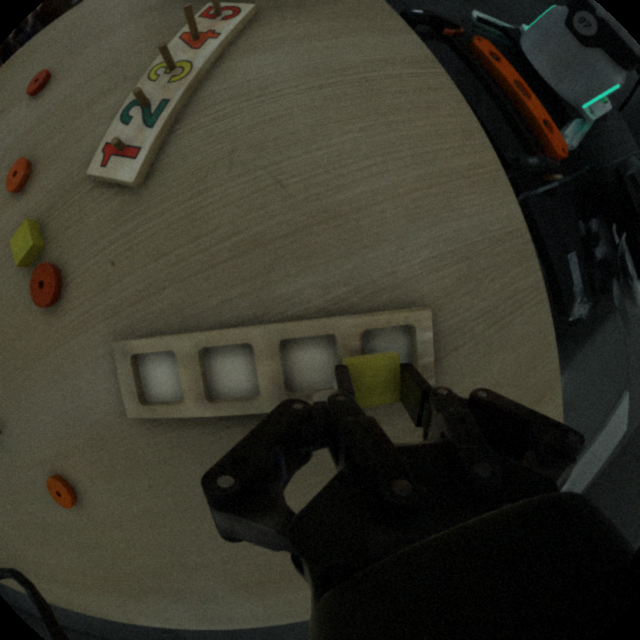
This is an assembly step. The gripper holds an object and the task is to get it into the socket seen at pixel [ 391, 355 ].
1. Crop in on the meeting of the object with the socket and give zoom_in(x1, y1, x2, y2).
zoom_in(240, 270, 430, 460)
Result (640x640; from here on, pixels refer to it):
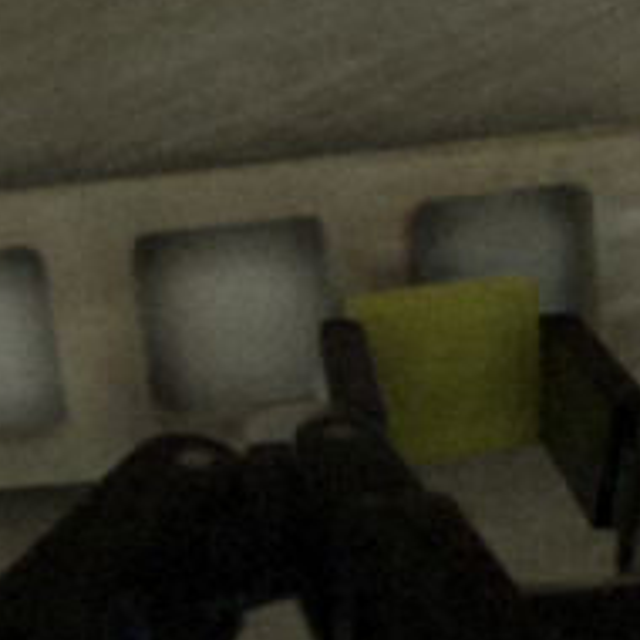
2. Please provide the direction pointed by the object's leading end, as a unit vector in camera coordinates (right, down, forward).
[-0.04, -0.10, 0.99]
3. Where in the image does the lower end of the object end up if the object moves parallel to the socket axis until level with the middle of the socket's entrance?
(433, 354)
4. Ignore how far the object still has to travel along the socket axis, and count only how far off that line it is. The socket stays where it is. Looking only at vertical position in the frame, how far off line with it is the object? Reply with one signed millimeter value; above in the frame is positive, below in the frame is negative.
-12.3 mm
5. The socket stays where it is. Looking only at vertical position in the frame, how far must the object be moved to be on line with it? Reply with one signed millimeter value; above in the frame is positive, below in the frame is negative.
+12.3 mm
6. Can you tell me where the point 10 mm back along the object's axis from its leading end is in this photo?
(452, 379)
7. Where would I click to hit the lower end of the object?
(440, 362)
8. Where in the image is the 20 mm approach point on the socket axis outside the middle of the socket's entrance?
(549, 307)
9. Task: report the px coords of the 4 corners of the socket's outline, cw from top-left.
(410, 201), (591, 179), (601, 364), (425, 394)
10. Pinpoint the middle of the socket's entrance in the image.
(510, 286)
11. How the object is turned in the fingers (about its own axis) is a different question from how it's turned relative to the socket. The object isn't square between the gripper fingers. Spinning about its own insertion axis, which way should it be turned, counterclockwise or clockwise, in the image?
clockwise
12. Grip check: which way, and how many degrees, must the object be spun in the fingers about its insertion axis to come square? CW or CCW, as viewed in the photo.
CW 6°
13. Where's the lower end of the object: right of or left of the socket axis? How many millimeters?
14.7 mm left
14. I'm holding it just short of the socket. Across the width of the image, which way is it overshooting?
To the left.
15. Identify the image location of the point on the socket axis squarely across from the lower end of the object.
(520, 292)
